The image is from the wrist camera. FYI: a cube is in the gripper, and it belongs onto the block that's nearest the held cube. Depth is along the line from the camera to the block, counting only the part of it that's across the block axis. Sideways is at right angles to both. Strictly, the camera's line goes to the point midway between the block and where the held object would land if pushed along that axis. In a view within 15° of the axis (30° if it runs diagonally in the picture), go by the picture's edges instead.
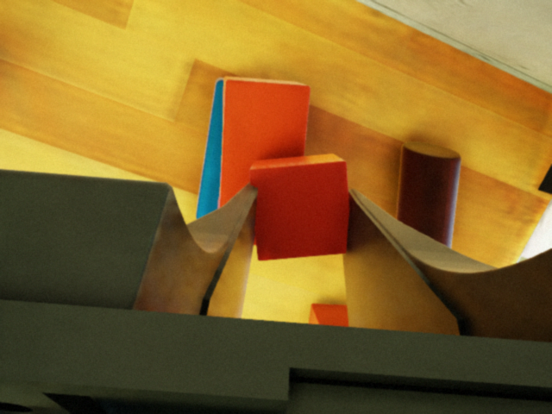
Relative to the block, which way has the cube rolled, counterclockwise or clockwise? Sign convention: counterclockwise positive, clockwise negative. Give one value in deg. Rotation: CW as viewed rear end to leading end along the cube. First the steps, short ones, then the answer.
Across its leading end, its midline runs from (257, 199) to (336, 192)
Matched to the block, that would run from (257, 193) to (336, 198)
So it's rolled about 9° counterclockwise
Answer: 9
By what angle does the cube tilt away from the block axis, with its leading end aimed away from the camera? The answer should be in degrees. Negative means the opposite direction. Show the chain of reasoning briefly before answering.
Leading end at (296, 195)
30 mm back along its center line: (301, 210)
If it were straight, that would be at (313, 223)
The difference has a component of 16.2 px closer to the camera
At about 3.11 px/mm, that's 16.2 / 3.11 = 5.2 mm
Its rear end leans asin(5.2 / 30) = 10° that way, so its leading end points farther from the camera
Answer: 10
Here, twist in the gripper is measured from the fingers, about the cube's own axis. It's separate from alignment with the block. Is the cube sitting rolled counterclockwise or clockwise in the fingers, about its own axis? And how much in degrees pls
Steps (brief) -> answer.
Across its leading end, its midline runs from (257, 199) to (336, 192)
Square in the fingers, that would run from (257, 192) to (336, 199)
So it's rolled about 10° counterclockwise
Answer: Counterclockwise, 10°
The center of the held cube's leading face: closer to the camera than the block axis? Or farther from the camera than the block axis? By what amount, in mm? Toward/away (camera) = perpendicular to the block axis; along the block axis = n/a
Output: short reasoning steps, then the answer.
Leading end at (296, 195), block at (263, 168)
Gap along the axis ≈ 4.7 mm
Pushed straight on, it lands at (294, 192)
Its miss has a component of 35.7 px farther from the camera
Scale that way ≈ 2.64 px/mm
Offset = 35.7 / 2.64 = 13.5 mm
Answer: Farther, 13.5 mm
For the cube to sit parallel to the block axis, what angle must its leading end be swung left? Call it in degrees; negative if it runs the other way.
3
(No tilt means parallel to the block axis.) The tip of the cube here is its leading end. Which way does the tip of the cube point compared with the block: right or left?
Right
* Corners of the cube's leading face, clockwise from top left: (253, 160), (334, 153), (339, 230), (260, 236)
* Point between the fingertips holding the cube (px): (297, 194)
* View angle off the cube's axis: 9°
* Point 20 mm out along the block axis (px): (269, 182)
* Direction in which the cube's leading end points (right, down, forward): [0.00, -0.17, 0.99]
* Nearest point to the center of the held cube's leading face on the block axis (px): (264, 171)
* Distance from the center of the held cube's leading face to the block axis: 14.9 mm
